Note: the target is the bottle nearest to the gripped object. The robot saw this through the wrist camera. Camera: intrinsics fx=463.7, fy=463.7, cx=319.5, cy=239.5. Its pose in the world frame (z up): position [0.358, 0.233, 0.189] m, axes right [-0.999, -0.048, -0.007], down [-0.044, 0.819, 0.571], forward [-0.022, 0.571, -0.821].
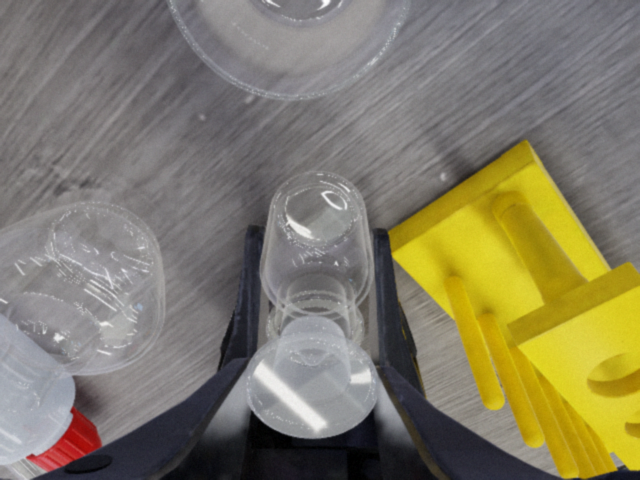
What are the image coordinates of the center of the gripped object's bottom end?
[312, 342]
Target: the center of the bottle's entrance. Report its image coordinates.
[315, 334]
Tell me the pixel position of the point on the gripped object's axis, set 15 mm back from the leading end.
[311, 373]
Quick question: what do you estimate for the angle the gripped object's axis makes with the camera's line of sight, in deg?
38.0
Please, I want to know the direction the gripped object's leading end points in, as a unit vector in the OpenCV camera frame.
[0.01, -0.43, 0.90]
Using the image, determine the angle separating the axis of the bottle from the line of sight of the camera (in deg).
46.4
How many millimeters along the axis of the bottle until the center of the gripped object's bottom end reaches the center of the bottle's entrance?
4.0 mm
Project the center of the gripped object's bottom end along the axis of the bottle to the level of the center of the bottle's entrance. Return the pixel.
[313, 333]
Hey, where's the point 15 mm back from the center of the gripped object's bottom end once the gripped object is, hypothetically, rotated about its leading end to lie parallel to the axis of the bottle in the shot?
[311, 379]
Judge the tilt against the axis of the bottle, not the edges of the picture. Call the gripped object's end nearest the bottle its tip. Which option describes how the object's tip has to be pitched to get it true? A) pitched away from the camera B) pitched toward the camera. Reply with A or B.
B
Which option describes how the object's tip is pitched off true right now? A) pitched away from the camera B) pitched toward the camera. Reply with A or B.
A
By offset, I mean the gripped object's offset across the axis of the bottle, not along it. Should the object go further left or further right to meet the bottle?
right
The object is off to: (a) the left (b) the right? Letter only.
a
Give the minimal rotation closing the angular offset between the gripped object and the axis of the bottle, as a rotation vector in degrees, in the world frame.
[-9, 0, 0]
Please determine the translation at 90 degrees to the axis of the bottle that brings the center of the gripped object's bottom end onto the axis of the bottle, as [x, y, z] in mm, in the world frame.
[-0.7, 0.4, 0.0]
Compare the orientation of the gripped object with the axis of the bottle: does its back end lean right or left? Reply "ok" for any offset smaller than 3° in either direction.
ok
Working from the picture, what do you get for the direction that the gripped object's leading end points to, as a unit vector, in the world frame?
[-0.01, 0.16, -0.99]
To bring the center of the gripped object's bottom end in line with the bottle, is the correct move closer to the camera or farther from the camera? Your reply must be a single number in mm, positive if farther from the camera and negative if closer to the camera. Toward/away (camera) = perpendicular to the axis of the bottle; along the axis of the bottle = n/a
0.4
